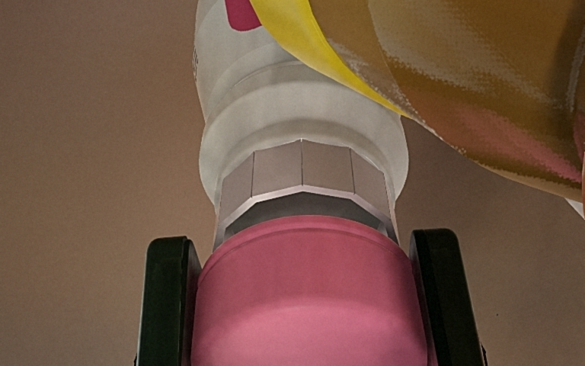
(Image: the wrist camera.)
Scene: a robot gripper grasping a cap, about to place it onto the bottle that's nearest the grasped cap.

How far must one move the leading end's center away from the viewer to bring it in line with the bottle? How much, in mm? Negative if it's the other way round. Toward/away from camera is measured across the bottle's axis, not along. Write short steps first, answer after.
Leading end at [307, 291], bottle at [305, 256]
Gap along the axis ≈ 3.4 mm
Pushed straight on, it lands at [306, 277]
Its miss has a component of 21.4 px away from the viewer
Scale that way ≈ 3.7 px/mm
Offset = 21.4 / 3.7 = 5.8 mm
Answer: -5.8
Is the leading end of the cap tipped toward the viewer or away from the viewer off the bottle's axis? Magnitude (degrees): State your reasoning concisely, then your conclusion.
If it were straight, the cap would be seen about 50° from end-on
It's seen about 49° from end-on
Its tail end leans 50 - 49 = 1° toward the viewer, so its leading end points away from the viewer
Answer: 1° away
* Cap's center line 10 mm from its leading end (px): [308, 337]
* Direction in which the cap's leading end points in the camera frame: [-0.01, -0.64, 0.76]
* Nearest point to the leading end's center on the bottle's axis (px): [306, 270]
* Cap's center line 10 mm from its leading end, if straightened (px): [308, 337]
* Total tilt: 1°
